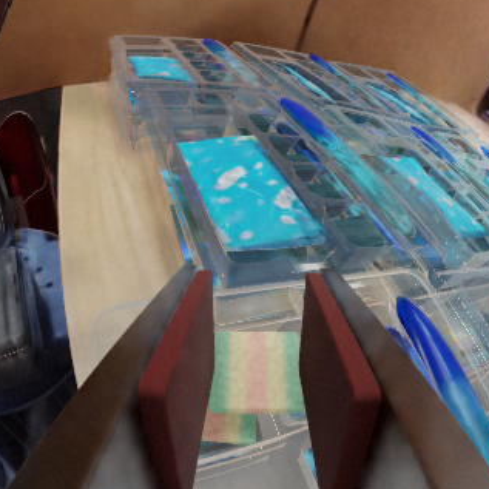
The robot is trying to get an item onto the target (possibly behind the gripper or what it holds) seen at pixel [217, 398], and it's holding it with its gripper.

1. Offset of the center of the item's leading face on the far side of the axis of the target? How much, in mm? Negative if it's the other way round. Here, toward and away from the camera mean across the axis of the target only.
+5
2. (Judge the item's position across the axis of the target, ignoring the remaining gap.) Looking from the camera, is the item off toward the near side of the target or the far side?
Far side
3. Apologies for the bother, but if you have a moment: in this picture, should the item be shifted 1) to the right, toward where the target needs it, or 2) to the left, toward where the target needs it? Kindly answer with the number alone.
2
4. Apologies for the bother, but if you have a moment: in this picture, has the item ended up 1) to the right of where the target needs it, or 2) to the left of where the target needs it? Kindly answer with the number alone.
1
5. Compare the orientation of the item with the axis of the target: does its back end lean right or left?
Left
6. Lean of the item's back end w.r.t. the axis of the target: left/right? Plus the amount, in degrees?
Left, 13°
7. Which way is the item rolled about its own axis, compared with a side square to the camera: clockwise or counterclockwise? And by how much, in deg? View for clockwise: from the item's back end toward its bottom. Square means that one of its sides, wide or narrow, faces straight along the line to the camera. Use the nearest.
Counterclockwise, 3°
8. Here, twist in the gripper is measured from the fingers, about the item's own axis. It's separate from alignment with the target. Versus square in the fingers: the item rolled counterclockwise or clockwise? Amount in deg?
Counterclockwise, 1°
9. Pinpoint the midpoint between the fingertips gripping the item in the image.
(257, 321)
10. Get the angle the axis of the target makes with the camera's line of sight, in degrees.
23°
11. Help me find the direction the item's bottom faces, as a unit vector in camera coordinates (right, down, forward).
[-0.04, 0.69, 0.73]
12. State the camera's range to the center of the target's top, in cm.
9.0 cm
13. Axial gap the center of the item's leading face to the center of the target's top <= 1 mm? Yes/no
No
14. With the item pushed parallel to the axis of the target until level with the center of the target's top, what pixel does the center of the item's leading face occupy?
(247, 391)
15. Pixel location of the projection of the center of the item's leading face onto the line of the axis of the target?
(223, 380)
